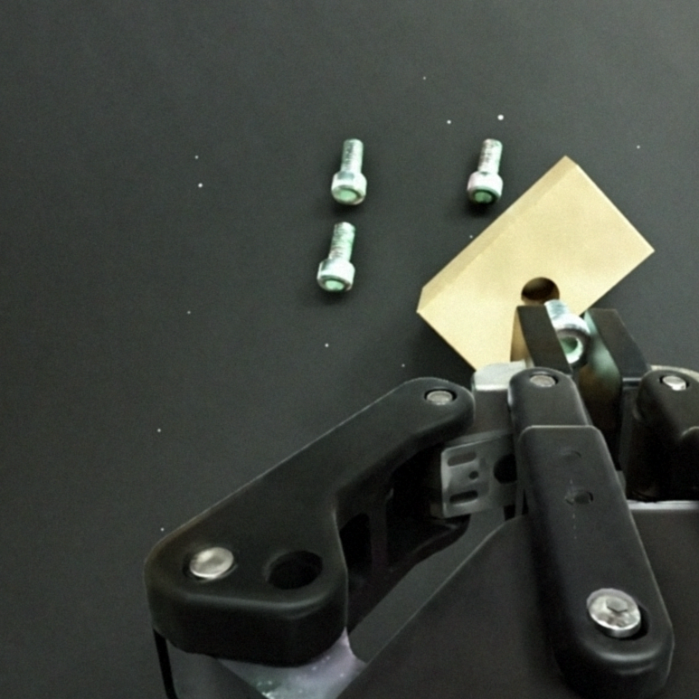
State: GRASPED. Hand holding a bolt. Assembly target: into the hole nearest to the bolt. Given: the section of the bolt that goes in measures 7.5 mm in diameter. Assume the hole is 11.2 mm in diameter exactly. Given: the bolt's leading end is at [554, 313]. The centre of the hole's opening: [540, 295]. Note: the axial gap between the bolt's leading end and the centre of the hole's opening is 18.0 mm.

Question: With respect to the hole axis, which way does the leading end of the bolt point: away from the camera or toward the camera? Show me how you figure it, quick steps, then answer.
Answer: Leading end at [554, 313]
20 mm back along its center line: [565, 342]
If it were straight, that would be at [564, 340]
The difference has a component of 3.0 px away from the camera
At about 3.99 px/mm, that's 3.0 / 3.99 = 0.8 mm
Its back end leans asin(0.8 / 20) = 2° that way, so its leading end points toward the camera
So: toward
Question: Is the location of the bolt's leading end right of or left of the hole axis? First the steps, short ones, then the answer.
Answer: Leading end at [554, 313], hole at [540, 295]
Gap along the axis ≈ 18.0 mm
Pushed straight in, it lands at [547, 293]
Its miss has a component of 7.9 px right
Scale that way ≈ 3.52 px/mm
Offset = 7.9 / 3.52 = 2.2 mm
So: right
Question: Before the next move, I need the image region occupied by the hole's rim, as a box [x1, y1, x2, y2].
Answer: [520, 276, 560, 314]
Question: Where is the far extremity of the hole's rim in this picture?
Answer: [546, 313]
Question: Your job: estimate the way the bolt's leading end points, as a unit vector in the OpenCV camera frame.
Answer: [0.00, -0.32, 0.95]
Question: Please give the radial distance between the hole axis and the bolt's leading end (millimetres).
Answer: 2.2 mm
